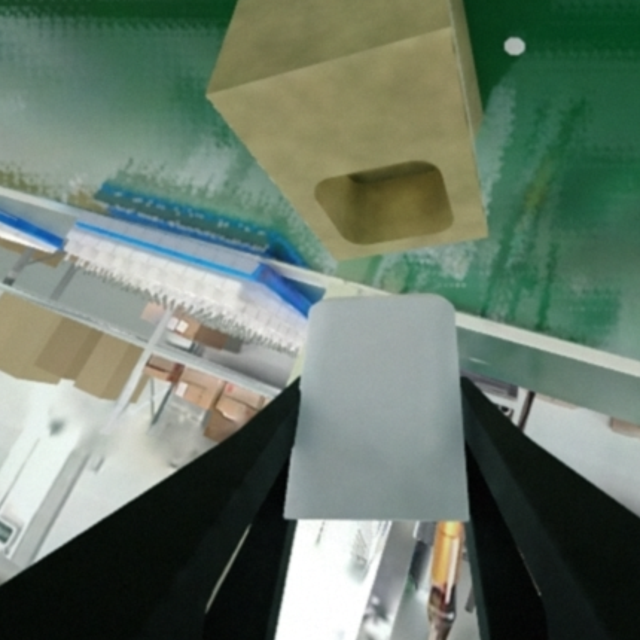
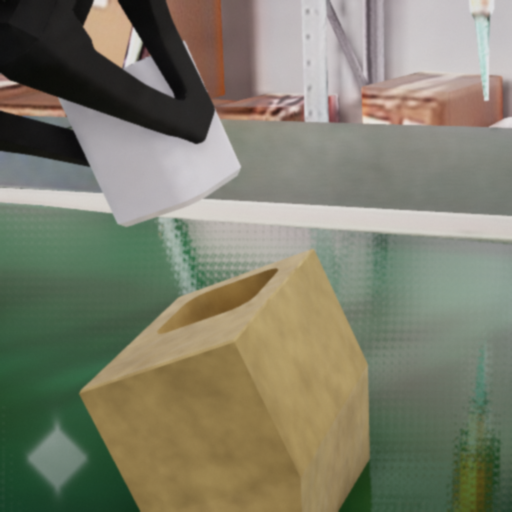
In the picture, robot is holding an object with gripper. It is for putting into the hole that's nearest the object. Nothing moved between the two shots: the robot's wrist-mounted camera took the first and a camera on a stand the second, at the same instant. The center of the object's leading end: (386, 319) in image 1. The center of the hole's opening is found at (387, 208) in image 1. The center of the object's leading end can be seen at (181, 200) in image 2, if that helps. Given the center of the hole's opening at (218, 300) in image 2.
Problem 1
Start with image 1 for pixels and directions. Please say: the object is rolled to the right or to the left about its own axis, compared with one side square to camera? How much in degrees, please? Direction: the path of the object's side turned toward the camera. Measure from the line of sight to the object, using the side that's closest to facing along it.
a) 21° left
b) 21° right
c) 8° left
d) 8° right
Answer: c
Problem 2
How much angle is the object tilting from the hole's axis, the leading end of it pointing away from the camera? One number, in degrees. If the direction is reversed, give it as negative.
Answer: -1
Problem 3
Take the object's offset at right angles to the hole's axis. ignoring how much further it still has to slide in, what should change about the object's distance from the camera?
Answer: make it closer
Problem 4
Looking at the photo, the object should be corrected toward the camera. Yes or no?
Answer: Yes
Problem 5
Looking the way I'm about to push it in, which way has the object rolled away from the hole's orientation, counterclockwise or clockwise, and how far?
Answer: Clockwise, 9°.
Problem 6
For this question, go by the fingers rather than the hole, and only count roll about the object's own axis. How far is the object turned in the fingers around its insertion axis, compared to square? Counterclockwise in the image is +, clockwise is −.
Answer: 8°
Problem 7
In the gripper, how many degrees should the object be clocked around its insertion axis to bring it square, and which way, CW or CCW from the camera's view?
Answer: 8° CW
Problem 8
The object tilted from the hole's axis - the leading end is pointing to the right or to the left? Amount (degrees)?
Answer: Right, 1°
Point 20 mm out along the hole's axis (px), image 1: (387, 262)
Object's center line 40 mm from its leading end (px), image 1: (383, 481)
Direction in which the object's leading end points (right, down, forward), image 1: [0.01, -0.85, 0.52]
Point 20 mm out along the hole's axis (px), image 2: (192, 247)
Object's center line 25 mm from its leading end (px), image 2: (150, 131)
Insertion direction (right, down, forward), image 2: [0.42, 0.89, 0.18]
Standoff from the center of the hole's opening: 35.4 mm
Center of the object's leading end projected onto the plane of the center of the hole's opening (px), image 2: (227, 293)
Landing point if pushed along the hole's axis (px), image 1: (386, 217)
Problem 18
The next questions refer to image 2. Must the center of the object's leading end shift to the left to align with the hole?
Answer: Yes
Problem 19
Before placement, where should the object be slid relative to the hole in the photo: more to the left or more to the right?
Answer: It should be slid more to the left.
